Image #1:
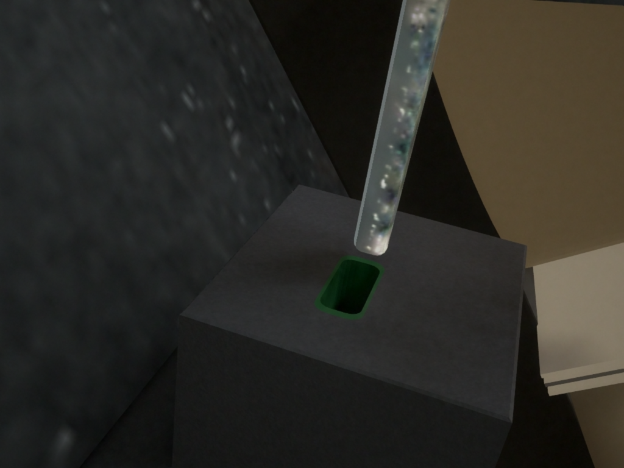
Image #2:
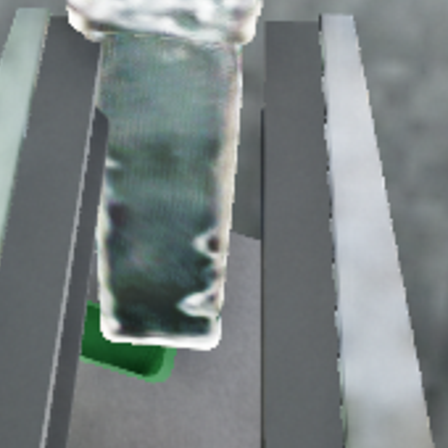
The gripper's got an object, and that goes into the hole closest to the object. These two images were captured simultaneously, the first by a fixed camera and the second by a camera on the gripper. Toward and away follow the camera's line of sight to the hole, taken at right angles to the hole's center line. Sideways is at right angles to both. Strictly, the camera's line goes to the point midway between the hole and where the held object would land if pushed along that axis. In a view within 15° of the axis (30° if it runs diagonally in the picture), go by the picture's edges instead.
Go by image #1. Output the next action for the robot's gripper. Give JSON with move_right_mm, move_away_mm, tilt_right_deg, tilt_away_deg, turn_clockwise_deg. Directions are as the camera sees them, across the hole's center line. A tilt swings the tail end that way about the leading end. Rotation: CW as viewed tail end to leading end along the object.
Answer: {"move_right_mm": -2.9, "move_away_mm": -8.2, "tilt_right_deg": -1, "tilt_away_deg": 14, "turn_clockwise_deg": 6}
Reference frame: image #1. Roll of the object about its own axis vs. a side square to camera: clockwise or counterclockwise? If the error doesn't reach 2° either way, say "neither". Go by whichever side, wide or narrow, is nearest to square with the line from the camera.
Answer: neither
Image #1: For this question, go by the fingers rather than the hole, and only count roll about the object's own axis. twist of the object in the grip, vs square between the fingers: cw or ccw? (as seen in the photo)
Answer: cw
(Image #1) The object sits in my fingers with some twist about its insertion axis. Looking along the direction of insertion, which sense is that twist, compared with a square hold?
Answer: Clockwise
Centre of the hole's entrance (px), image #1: (351, 285)
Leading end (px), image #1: (375, 228)
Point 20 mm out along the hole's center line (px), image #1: (365, 212)
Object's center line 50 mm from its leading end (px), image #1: (419, 40)
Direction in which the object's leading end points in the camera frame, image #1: [-0.10, 0.72, 0.69]
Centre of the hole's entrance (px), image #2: (105, 336)
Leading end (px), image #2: (162, 329)
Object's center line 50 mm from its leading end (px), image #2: (162, 181)
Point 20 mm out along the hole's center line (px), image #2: (129, 286)
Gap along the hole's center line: 12 mm
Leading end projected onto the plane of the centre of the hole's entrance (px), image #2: (145, 358)
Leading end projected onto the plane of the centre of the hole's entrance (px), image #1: (366, 270)
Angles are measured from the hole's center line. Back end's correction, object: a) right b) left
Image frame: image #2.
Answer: a
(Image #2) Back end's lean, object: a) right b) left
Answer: b
